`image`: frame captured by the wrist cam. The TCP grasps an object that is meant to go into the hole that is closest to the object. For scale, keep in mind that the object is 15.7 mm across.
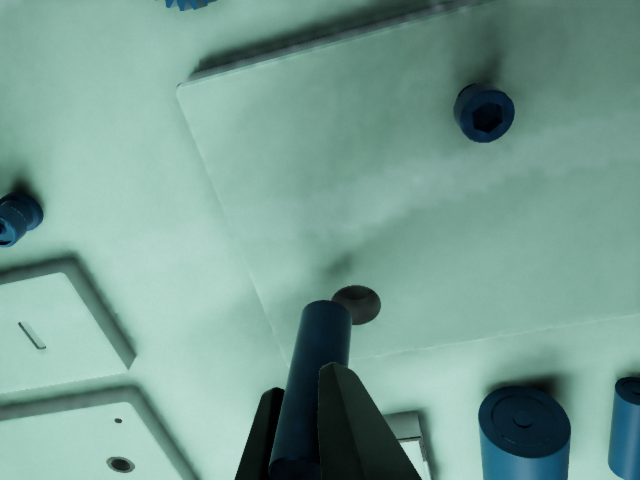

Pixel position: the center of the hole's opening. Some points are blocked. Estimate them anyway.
(355, 305)
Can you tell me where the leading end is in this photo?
(326, 317)
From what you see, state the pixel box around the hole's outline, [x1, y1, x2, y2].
[330, 285, 380, 324]
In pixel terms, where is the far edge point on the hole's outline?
(355, 325)
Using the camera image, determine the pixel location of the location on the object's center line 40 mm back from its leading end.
(308, 439)
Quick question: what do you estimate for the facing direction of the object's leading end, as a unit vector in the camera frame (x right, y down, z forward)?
[0.12, -0.58, 0.81]
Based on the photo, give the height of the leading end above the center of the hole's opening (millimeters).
13 mm
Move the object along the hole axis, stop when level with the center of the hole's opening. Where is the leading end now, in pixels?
(327, 292)
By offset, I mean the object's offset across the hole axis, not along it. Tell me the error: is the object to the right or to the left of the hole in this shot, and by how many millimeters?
To the left, 9 millimeters
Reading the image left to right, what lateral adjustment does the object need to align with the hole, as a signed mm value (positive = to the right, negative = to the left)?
+9 mm
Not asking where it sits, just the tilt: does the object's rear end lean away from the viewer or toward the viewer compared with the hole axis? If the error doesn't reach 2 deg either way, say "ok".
away
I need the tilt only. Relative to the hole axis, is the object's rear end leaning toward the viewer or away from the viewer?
away
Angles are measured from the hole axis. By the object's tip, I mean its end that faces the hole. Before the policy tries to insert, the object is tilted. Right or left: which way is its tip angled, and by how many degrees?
Right, 5 degrees
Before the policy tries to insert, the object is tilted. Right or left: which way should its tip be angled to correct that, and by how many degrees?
Left, 5 degrees
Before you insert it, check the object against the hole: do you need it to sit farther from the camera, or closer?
Farther
